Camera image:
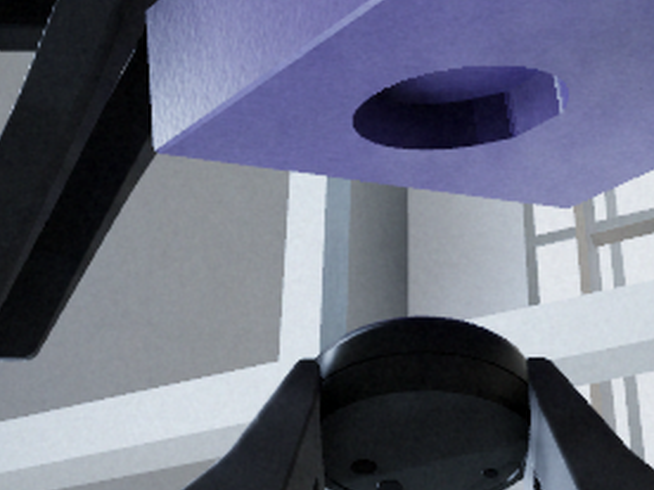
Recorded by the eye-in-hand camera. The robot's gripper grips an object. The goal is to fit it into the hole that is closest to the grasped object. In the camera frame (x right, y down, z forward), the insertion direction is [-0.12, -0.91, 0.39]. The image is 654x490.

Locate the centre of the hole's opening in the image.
[462, 110]
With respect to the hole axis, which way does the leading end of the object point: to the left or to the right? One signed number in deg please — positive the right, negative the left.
4.4
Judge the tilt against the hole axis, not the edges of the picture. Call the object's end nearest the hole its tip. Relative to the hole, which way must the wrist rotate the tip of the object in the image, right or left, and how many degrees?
Left, 4.4 degrees
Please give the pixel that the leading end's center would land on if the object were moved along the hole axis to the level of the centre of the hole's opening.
[385, 101]
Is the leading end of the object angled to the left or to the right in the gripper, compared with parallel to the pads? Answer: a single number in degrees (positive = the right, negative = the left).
-0.5
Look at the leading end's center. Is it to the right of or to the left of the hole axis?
left
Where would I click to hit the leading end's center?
[419, 364]
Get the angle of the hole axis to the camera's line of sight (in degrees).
68.8°
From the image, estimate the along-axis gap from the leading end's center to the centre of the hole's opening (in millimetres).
36 mm
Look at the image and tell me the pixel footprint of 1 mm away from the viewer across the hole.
2.6
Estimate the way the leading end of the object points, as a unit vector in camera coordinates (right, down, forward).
[-0.01, -0.72, 0.70]
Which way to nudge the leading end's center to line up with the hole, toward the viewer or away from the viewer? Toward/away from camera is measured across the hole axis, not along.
away
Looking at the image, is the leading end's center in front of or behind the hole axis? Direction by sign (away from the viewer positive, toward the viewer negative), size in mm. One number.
-7
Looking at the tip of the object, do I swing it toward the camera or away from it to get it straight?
Toward
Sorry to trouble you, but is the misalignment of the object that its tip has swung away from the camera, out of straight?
Yes
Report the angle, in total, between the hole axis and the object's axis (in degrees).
21.6°
